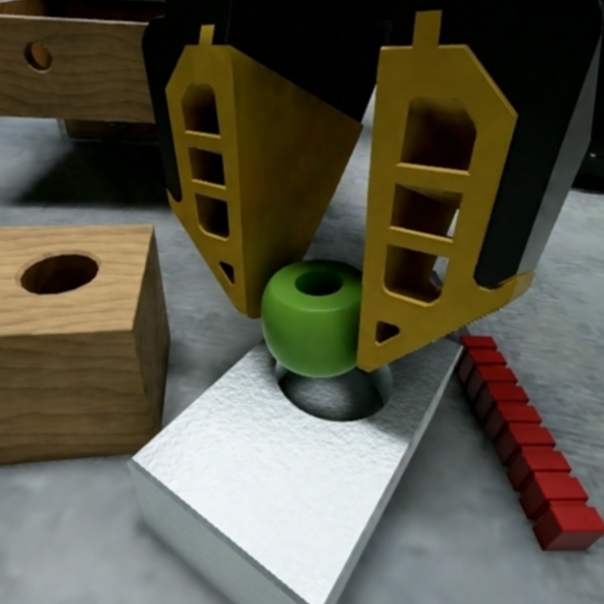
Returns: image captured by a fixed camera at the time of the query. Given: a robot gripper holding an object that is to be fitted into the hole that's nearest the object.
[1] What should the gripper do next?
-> Tilt the object's upper end 7° right and 3° to the near side, pivoting on its bottom. Move the object 5 mm right and 2 mm to the near side. Then slide it straight in.
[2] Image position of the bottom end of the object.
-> (319, 346)
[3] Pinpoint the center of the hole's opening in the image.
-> (333, 372)
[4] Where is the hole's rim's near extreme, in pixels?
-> (326, 420)
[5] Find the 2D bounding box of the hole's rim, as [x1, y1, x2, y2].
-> [275, 332, 392, 421]
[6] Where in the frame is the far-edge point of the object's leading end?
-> (325, 317)
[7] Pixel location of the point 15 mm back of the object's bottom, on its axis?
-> (318, 298)
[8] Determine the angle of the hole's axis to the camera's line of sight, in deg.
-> 43°
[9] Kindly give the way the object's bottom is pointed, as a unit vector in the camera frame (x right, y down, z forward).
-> [0.06, 0.83, 0.56]
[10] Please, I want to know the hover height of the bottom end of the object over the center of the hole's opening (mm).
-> 7 mm
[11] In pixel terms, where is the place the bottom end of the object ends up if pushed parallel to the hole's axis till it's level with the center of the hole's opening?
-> (316, 364)
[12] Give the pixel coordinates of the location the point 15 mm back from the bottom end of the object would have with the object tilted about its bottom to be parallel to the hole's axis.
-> (325, 301)
